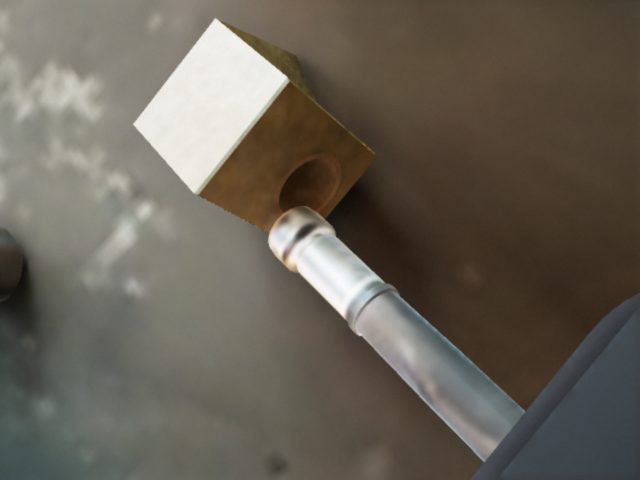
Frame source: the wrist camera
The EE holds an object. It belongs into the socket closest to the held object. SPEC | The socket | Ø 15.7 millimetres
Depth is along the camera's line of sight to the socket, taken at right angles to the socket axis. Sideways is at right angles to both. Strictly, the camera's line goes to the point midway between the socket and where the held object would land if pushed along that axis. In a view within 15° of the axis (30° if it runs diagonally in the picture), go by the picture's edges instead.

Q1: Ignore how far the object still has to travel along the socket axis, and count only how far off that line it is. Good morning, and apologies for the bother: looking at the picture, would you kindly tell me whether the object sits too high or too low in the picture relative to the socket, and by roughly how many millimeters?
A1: Too low, by 9 mm
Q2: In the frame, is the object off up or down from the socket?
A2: down
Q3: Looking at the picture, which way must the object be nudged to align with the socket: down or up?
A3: Up
